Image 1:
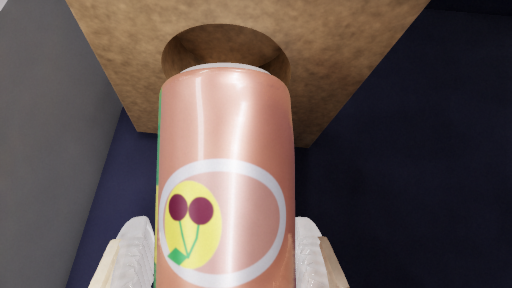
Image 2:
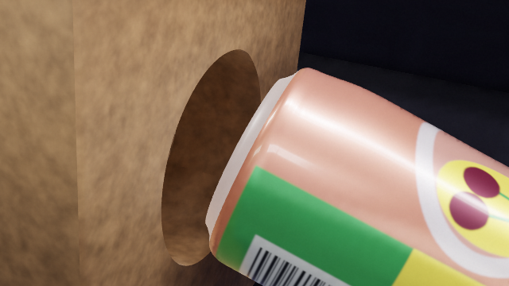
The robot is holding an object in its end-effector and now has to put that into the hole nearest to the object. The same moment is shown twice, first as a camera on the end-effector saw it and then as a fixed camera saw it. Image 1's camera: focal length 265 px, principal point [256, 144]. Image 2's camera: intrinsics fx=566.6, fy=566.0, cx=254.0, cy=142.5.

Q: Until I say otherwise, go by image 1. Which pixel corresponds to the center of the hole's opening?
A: [227, 75]
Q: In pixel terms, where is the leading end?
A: [227, 83]
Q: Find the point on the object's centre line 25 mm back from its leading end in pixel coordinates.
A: [227, 130]
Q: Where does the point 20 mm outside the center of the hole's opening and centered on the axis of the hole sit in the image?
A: [224, 106]
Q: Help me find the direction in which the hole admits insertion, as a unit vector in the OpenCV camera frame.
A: [0.03, -0.90, 0.42]
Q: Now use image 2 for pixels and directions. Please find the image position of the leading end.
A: [245, 151]
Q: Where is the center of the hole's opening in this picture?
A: [218, 158]
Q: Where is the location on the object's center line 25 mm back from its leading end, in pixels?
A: [316, 188]
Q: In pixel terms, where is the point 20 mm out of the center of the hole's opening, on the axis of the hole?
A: [276, 173]
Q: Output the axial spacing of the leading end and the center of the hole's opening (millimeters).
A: 8.7
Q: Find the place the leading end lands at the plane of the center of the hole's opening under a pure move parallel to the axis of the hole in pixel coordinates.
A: [220, 144]
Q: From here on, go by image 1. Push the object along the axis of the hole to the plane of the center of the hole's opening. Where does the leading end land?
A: [228, 70]
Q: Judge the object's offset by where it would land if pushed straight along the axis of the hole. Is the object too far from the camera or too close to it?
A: Too close to the camera, by 4.6 mm.
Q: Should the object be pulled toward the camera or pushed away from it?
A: pushed
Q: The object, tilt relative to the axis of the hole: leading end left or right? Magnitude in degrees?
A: 5° left
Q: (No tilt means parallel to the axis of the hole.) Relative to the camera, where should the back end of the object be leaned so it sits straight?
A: Toward the camera
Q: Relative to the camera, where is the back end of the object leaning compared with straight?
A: Away from the camera
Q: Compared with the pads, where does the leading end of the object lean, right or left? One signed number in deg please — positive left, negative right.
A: 1
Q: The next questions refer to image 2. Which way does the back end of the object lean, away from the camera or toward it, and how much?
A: Away from the camera, 13 degrees.
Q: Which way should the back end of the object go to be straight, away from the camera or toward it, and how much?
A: Toward the camera, 13 degrees.
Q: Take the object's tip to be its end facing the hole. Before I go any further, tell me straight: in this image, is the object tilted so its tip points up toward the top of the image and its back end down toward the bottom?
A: Yes
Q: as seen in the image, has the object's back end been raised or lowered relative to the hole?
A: it's been lowered.
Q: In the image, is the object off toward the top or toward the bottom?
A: Top
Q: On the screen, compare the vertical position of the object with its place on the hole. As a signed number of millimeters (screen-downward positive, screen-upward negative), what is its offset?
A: -4.3 mm
